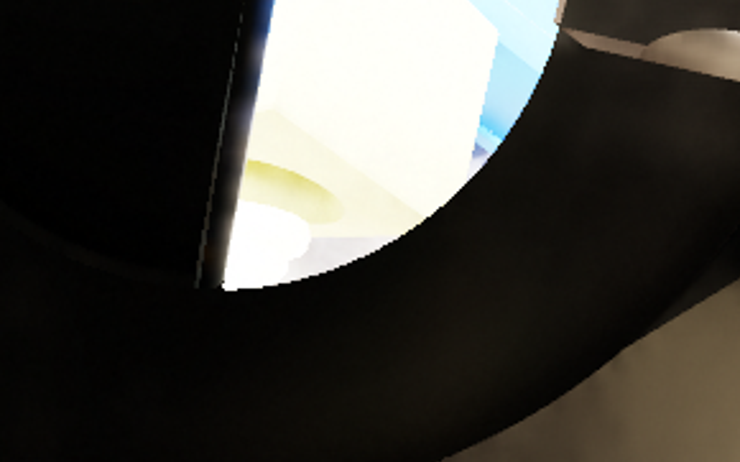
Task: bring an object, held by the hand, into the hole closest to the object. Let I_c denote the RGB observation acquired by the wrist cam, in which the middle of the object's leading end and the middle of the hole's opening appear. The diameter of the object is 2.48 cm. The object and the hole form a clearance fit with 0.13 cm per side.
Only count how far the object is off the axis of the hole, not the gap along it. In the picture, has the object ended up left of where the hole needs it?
Yes
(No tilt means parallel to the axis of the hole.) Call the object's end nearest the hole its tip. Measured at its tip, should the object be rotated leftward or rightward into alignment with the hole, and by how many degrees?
Rightward, 10°
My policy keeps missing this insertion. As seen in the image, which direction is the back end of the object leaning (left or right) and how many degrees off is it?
Right, 10 degrees
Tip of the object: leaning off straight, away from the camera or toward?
Toward
